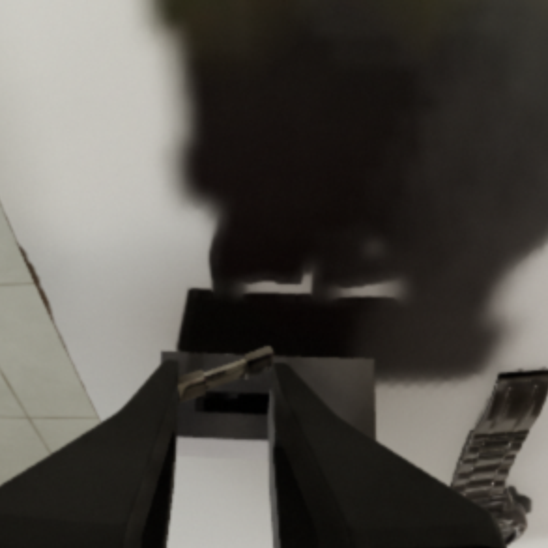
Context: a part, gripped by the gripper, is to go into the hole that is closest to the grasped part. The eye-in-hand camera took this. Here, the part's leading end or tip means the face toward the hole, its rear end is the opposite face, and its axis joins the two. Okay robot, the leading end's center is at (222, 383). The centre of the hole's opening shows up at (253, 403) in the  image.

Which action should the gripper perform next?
Tilt the part's rear end 6° toward the bottom of the picture, pivoting on its leading end. Roll it 23° clockwise, as seen from its rear end. Shift the part 6.8 mm to the right and 3.5 mm toward the bottom of the picture. Then slide it straight in.
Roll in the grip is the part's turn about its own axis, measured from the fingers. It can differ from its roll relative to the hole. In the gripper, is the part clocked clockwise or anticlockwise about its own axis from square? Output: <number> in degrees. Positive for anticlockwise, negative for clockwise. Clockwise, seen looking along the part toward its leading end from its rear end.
23
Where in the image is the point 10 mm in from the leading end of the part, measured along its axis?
(225, 367)
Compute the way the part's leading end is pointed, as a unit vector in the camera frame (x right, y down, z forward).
[-0.03, 0.61, 0.79]
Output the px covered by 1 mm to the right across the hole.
4.6
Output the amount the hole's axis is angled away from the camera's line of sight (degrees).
13°
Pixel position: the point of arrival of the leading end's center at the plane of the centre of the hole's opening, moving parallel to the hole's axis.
(222, 387)
